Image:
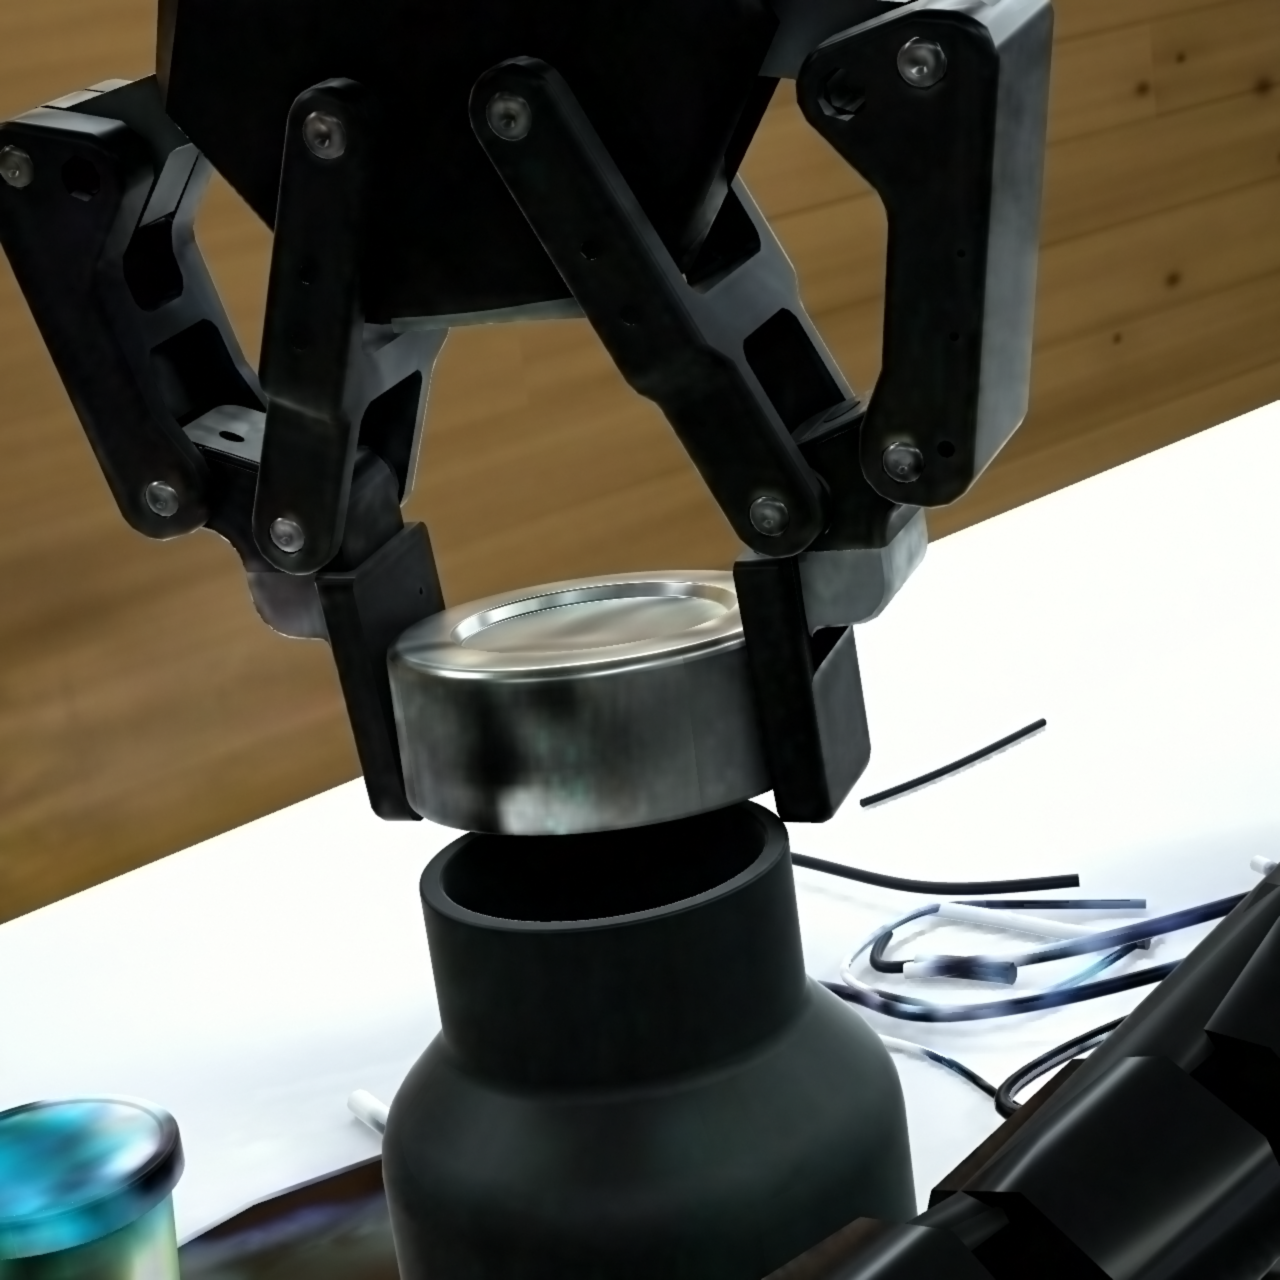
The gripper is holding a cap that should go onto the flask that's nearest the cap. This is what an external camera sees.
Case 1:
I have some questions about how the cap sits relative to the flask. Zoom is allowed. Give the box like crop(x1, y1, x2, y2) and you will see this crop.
crop(120, 500, 900, 1280)
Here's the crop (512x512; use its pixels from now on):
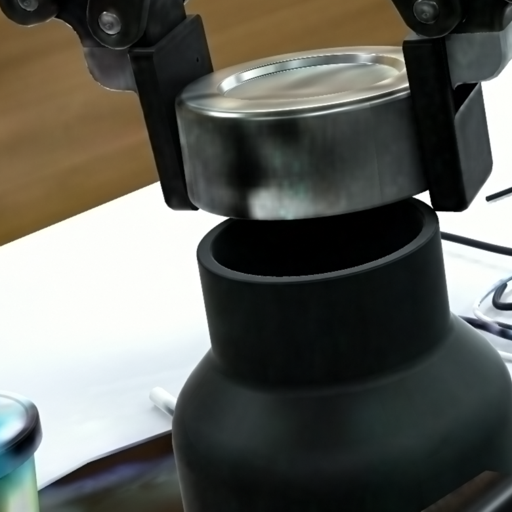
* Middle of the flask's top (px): [317, 232]
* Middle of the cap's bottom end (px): [324, 178]
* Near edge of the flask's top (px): [323, 279]
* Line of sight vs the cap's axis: 74.4 deg
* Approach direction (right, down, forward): [0.13, 0.95, 0.28]
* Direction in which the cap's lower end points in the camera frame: [0.12, 0.97, 0.22]
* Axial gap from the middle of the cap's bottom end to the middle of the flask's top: 5.0 mm
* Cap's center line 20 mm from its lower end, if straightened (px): [311, 86]
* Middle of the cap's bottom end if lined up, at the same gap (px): [313, 209]
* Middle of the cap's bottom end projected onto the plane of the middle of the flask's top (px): [327, 200]
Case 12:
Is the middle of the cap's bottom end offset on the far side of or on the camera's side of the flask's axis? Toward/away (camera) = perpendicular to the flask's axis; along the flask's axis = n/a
Far side
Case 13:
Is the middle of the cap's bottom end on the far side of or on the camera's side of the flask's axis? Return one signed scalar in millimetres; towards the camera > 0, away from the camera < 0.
-17.6
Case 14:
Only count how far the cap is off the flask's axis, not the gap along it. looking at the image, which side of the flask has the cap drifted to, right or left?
right
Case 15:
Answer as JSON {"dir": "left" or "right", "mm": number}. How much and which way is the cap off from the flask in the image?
{"dir": "right", "mm": 3.0}
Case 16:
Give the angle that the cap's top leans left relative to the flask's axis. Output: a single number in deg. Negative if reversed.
-0.6
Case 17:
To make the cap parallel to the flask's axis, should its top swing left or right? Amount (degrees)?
Left, 0.6 deg
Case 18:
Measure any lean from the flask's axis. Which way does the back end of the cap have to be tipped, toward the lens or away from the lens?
Toward the lens
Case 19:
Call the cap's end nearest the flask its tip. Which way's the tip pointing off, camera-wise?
Toward the camera.
